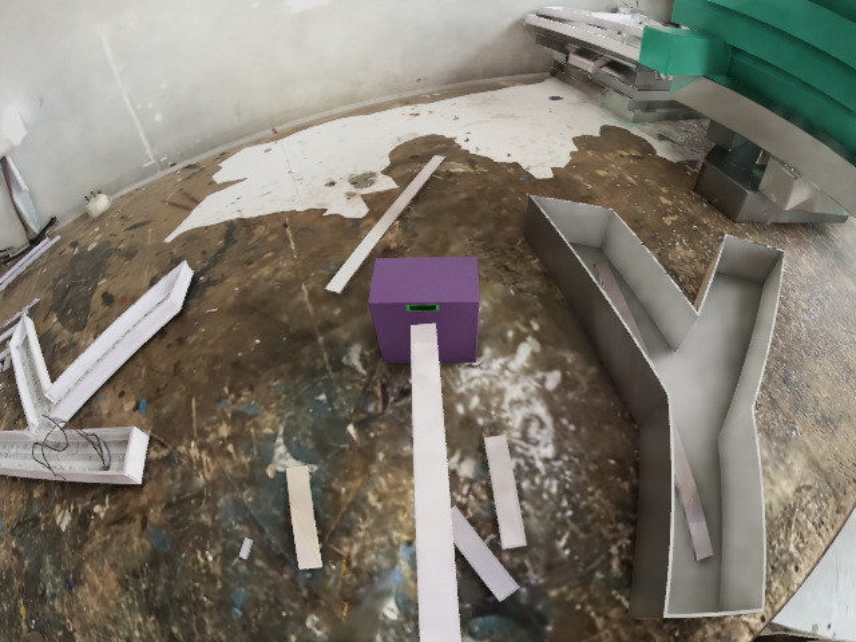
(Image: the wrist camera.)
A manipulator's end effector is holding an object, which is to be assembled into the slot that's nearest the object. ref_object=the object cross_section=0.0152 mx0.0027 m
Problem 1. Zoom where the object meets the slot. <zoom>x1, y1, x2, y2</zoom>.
<zoom>370, 250, 520, 400</zoom>
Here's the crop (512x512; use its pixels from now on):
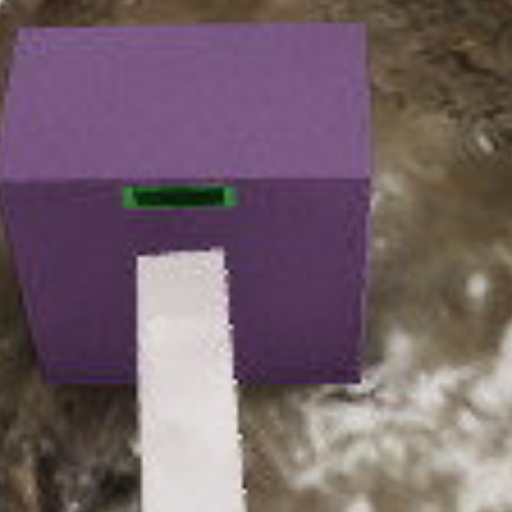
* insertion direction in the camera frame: [0.04, -0.78, 0.63]
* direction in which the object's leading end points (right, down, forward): [-0.04, -0.67, 0.74]
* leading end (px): (180, 258)
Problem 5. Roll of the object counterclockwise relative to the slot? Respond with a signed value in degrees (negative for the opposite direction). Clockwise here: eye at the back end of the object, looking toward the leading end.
+1.6
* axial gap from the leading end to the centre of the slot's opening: 22.0 mm
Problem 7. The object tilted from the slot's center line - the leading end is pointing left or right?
left
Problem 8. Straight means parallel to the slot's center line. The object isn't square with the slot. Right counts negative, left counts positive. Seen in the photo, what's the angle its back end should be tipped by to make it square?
4.2°
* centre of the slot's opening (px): (178, 197)
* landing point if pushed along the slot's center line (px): (185, 166)
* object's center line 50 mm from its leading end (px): (192, 482)
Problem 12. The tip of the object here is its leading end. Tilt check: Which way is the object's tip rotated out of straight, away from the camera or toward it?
The tip is rotated 8.9° away from the camera.
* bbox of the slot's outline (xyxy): [132, 188, 224, 205]
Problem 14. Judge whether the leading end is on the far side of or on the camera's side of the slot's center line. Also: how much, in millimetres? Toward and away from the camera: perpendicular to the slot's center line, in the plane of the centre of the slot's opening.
camera's side, 8.8 mm
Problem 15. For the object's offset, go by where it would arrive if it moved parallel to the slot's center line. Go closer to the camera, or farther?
Farther.
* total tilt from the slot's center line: 9.8 deg
